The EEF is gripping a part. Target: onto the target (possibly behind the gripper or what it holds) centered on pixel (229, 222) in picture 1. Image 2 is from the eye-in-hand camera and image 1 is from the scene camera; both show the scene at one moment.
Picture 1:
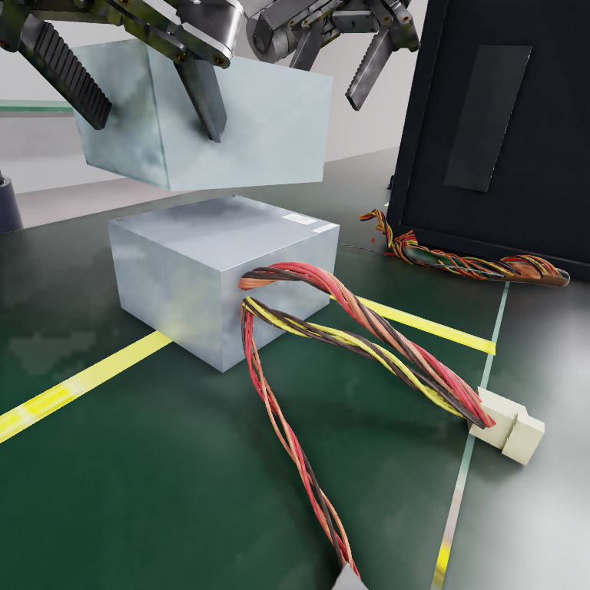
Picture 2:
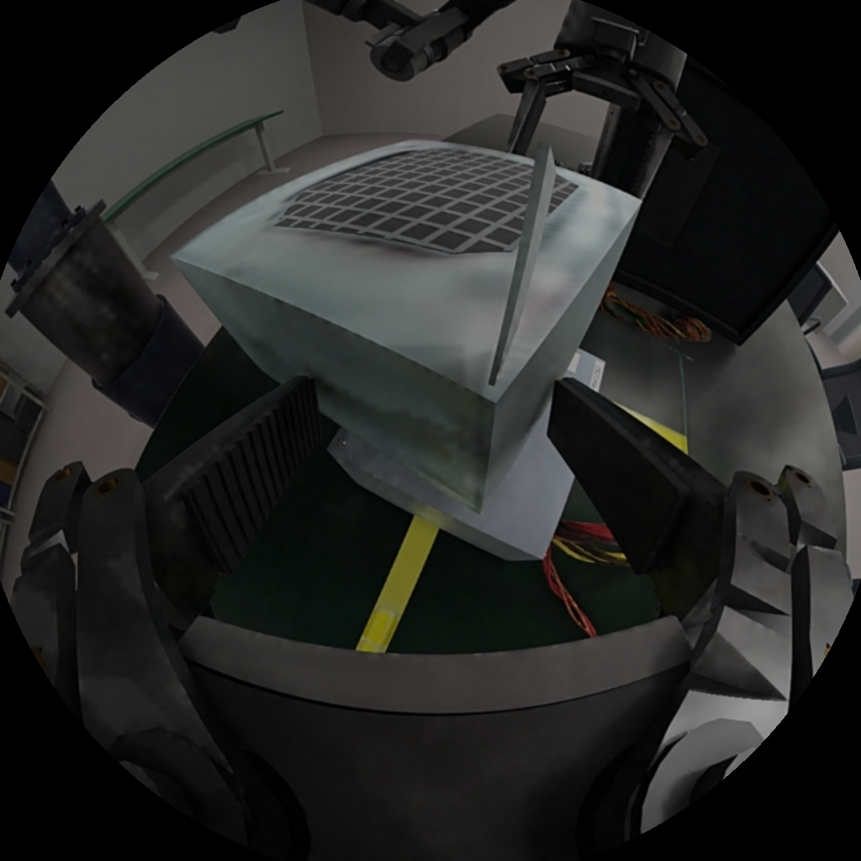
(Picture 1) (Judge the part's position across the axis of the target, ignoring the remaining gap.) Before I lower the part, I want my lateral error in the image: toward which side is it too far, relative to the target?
The left.
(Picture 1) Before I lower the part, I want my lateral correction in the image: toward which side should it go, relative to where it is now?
The right.
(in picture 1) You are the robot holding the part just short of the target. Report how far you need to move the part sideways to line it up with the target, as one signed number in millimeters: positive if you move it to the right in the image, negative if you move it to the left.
+19.6 mm
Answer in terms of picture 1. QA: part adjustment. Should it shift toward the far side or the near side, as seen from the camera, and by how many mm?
Near side, 33.2 mm
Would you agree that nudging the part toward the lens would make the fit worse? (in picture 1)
No
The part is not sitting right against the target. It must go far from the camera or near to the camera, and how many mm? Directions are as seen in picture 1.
Near to the camera, by 33.2 mm.
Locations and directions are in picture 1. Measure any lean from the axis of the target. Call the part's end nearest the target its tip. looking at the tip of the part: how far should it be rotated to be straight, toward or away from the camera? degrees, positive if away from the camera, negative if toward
+4°
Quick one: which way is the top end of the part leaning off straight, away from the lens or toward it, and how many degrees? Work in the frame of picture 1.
Away from the lens, 4°
